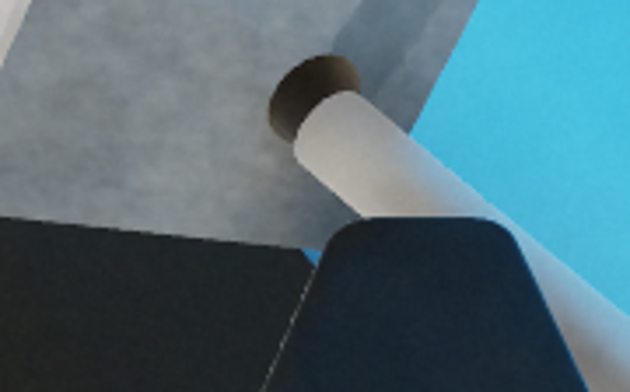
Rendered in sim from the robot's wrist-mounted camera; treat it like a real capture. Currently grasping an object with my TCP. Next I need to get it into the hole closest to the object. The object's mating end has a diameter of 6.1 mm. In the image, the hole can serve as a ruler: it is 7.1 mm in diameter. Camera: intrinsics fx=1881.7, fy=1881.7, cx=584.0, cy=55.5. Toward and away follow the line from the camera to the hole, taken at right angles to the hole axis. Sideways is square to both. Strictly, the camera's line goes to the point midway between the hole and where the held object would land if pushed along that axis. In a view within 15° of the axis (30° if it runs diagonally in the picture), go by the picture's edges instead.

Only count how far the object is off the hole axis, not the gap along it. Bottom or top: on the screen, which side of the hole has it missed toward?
bottom
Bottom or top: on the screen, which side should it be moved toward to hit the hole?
top
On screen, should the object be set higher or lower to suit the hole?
higher
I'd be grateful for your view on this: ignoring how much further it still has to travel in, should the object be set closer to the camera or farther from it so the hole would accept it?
closer
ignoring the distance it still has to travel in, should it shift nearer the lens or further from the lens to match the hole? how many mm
nearer the lens, 1.7 mm
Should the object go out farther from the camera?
No
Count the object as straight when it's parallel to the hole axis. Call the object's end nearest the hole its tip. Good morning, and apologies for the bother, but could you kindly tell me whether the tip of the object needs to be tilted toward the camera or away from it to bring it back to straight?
Away
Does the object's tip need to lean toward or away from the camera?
It needs to lean away from the camera.
